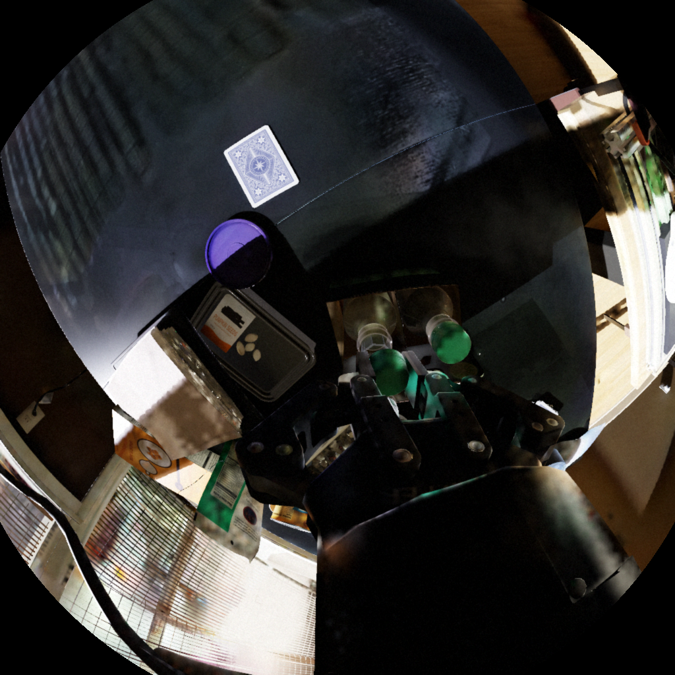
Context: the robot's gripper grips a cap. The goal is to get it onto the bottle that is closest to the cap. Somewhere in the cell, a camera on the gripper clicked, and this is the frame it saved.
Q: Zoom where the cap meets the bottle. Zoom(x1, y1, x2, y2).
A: zoom(320, 310, 420, 410)
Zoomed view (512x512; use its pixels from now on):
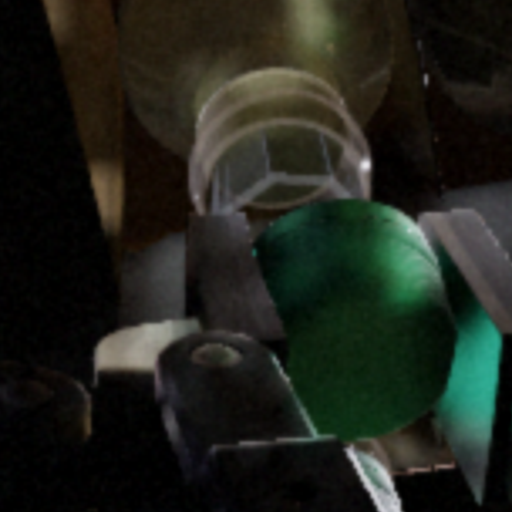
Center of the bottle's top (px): [292, 242]
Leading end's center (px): [334, 277]
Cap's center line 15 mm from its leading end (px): [354, 358]
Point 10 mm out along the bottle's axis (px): [299, 283]
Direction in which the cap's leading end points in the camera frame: [-0.01, -0.56, 0.83]
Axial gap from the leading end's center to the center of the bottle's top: 4.7 mm
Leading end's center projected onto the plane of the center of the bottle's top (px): [330, 258]
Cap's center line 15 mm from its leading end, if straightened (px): [349, 344]
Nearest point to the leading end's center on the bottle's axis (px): [296, 261]
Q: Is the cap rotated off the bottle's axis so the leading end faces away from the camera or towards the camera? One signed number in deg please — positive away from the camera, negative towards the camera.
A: -9
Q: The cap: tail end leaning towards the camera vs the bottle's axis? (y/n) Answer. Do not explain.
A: No
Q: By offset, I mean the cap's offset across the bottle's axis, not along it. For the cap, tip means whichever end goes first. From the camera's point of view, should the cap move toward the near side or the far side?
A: Toward the near side.
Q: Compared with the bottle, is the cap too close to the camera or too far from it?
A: Too far
